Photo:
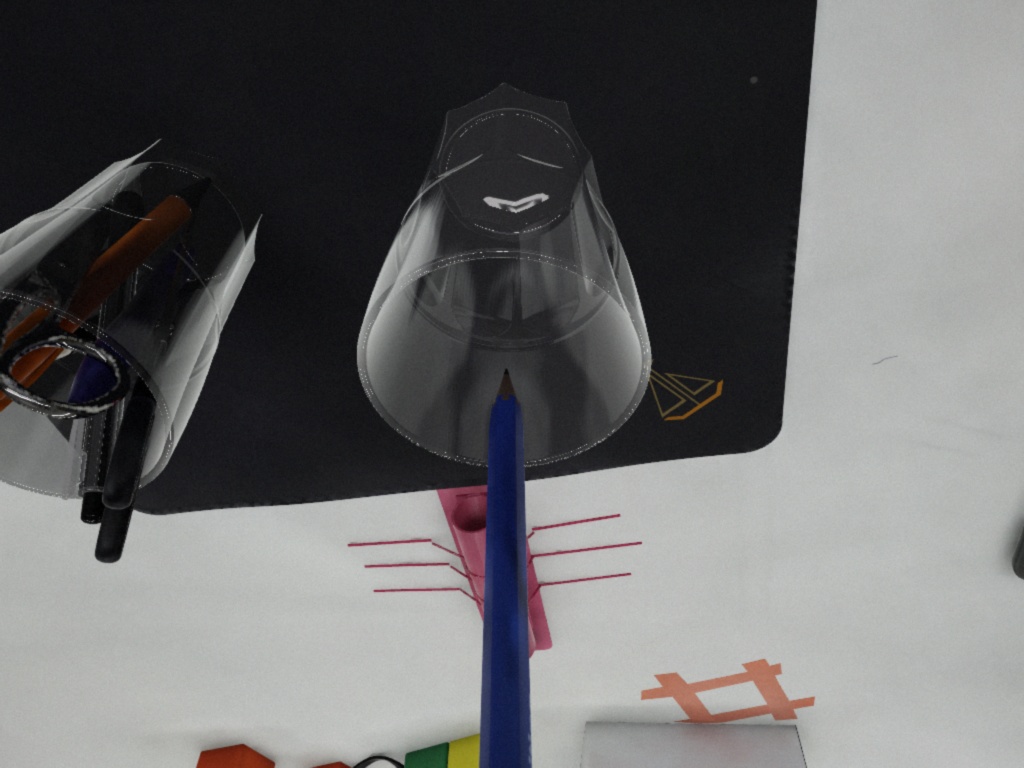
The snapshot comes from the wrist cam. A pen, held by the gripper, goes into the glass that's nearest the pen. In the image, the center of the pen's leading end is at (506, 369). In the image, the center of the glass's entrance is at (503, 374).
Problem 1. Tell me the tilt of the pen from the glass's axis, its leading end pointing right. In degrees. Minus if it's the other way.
-1
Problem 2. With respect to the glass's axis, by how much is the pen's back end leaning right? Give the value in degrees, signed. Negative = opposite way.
1
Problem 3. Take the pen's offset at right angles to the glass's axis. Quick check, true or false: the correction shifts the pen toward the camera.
False
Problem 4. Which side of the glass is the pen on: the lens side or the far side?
the lens side
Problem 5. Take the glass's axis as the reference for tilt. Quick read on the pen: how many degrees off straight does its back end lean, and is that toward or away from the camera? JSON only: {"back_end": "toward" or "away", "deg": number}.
{"back_end": "toward", "deg": 7}
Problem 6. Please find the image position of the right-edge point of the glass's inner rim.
(641, 378)
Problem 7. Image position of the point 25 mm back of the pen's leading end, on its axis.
(506, 432)
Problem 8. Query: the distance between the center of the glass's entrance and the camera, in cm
20.2 cm
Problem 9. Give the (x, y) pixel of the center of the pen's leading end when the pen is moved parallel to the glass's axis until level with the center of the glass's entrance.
(506, 358)
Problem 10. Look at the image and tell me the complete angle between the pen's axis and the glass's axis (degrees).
7
